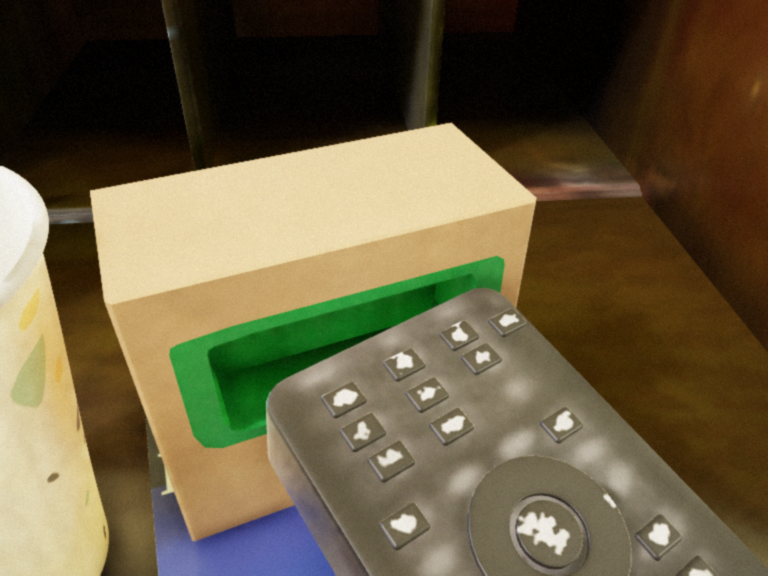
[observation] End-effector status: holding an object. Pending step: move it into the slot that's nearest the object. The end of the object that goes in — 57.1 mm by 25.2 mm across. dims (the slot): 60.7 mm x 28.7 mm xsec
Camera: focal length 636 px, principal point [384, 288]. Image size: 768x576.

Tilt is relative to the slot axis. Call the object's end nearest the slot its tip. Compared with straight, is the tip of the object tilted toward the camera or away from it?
The tip is tilted 15° toward the camera.
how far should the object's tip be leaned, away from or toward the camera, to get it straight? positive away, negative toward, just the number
+15°
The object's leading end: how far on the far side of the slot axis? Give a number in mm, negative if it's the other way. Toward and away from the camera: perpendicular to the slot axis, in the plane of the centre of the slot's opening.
-2.3
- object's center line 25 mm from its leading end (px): [448, 454]
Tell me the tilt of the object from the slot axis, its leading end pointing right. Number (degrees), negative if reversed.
-7
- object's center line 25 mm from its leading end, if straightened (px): [428, 451]
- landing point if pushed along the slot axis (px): [365, 339]
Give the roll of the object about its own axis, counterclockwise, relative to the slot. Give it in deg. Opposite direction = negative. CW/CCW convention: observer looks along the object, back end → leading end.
-1
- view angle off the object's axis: 65°
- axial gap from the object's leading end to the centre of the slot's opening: 7.0 mm
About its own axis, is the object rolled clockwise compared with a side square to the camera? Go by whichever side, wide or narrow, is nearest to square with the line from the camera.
yes
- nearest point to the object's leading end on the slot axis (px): [364, 375]
